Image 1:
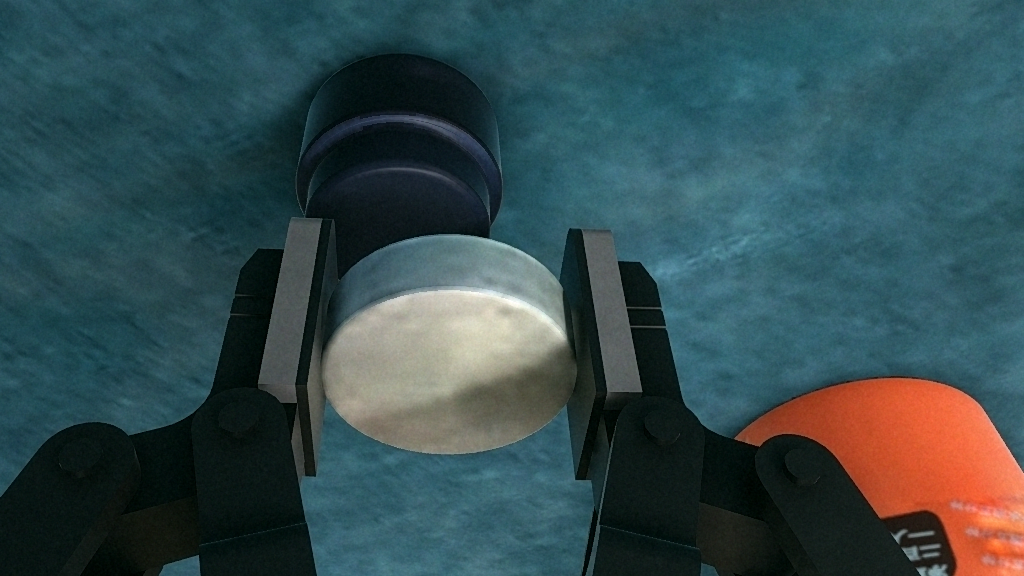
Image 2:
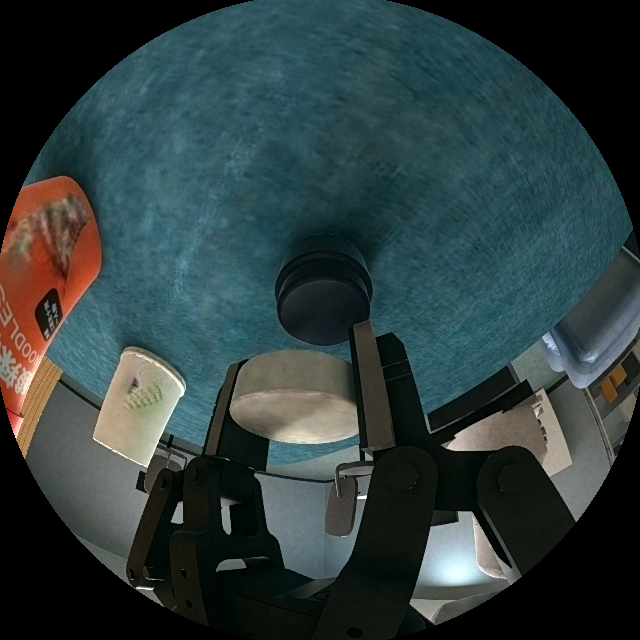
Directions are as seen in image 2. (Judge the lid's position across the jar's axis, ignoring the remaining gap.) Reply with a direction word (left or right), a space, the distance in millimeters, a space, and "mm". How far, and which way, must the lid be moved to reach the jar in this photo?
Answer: right 6.3 mm

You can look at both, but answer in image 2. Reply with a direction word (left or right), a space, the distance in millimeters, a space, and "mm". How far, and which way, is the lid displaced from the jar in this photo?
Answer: left 6.3 mm

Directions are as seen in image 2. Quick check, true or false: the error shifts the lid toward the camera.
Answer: False

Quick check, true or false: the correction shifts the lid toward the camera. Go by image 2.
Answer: True

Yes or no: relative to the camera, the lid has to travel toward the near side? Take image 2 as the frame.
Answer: Yes
